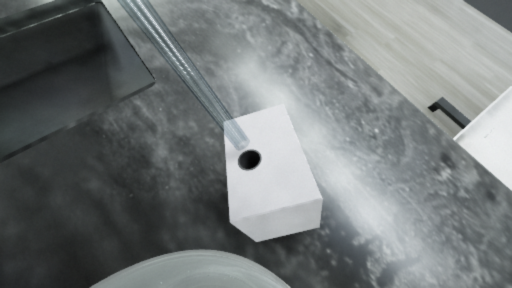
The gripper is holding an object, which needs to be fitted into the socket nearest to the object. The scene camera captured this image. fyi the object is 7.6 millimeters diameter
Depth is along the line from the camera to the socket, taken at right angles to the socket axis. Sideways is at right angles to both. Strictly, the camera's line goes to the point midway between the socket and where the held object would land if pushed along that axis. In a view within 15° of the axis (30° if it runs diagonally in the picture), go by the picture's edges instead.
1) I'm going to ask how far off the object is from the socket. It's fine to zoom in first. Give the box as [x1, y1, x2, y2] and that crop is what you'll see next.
[190, 90, 290, 190]
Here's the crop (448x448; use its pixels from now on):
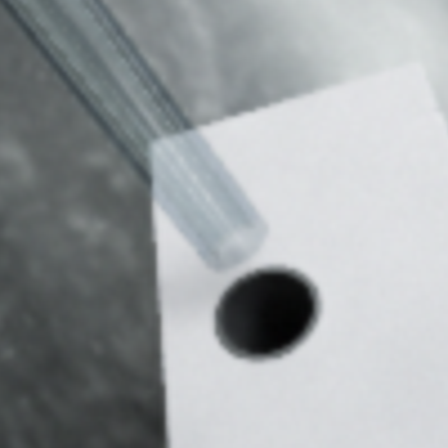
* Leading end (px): x=239, y=246
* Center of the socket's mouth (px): x=266, y=311
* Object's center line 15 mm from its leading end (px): x=154, y=135
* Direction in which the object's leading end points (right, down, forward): [0.50, 0.71, 0.49]
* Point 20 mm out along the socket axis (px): x=202, y=186
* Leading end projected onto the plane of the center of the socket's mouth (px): x=249, y=267
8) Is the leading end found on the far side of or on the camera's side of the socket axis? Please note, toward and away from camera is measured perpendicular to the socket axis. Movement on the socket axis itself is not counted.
Far side
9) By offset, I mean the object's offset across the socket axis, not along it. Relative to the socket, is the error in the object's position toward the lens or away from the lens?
Away from the lens
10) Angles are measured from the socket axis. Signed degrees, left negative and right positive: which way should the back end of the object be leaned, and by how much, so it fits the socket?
+9°
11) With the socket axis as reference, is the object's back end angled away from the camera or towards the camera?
Away
